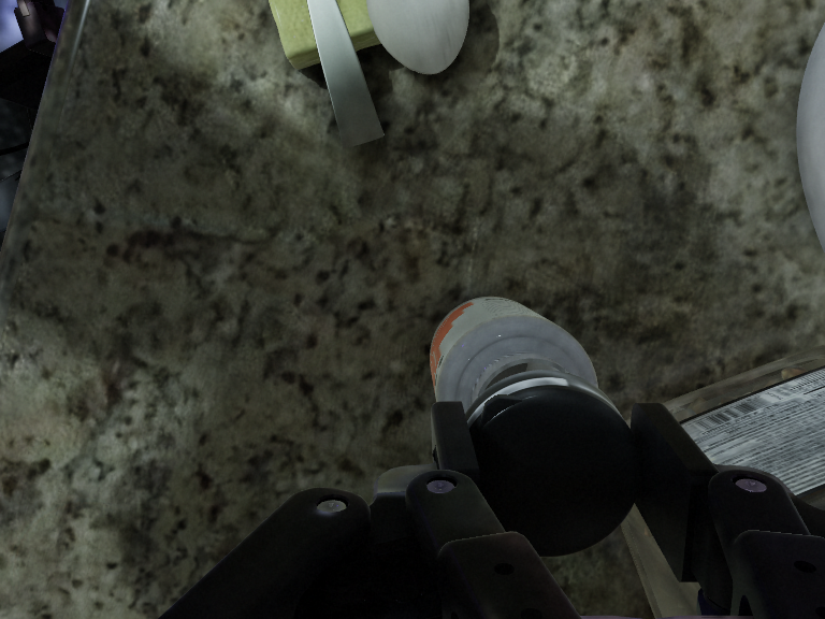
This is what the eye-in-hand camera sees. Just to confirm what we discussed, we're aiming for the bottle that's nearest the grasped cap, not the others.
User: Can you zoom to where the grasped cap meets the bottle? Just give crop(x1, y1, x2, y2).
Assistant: crop(390, 310, 660, 580)
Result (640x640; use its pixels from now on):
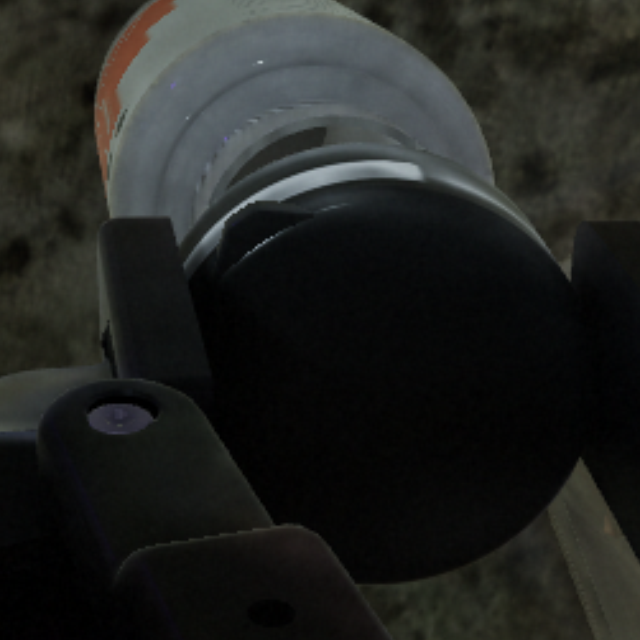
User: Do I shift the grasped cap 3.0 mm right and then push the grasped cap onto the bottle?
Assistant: No. Tilt the grasped cap's tail end 9 deg up in the image, pivoting on its leading end. Then make that move, and push it straight on.
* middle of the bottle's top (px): (334, 249)
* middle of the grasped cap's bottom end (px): (356, 331)
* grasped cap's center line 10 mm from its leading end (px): (373, 378)
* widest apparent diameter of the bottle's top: 272 px
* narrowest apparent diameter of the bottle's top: 261 px
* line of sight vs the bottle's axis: 17 deg
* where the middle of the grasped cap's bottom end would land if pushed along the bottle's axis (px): (308, 255)
